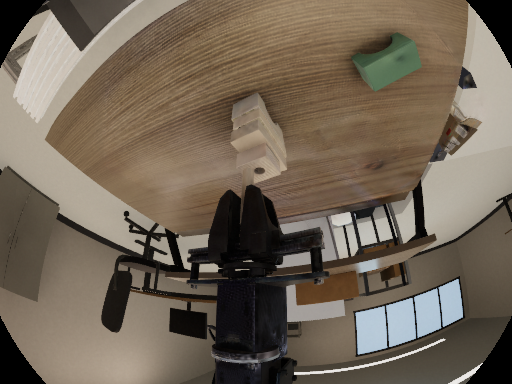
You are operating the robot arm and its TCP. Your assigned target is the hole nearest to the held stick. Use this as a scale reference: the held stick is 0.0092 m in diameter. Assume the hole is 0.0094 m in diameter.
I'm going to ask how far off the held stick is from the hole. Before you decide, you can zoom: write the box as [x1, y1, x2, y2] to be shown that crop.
[190, 120, 290, 220]
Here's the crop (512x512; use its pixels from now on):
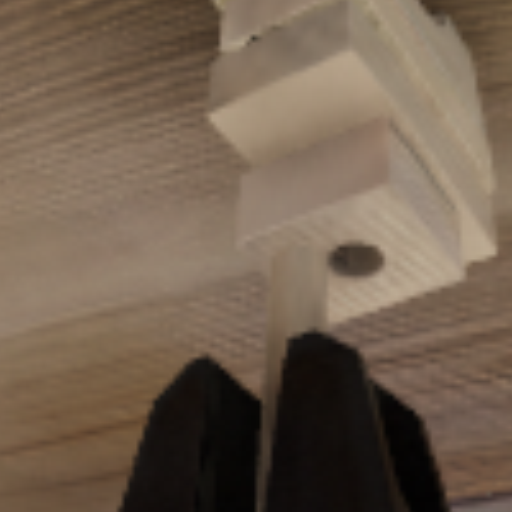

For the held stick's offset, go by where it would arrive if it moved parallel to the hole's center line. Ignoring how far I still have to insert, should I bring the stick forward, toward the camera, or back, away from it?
I should bring it back.

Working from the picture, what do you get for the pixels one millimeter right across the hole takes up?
5.8

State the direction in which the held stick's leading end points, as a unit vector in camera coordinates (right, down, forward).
[0.01, -0.84, 0.55]

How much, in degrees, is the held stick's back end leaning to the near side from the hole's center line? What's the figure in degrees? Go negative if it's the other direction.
0

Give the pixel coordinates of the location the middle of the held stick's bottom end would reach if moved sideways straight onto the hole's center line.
x=357, y=291

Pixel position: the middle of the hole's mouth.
x=356, y=262

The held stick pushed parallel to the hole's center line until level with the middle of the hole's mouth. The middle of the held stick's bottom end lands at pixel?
x=299, y=232

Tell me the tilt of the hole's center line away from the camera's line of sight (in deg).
51

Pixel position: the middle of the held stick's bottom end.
x=299, y=262

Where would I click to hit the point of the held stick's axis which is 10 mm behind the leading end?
x=297, y=312

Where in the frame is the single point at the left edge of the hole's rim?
x=327, y=262

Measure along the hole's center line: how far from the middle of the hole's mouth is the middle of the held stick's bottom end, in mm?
6.3 mm
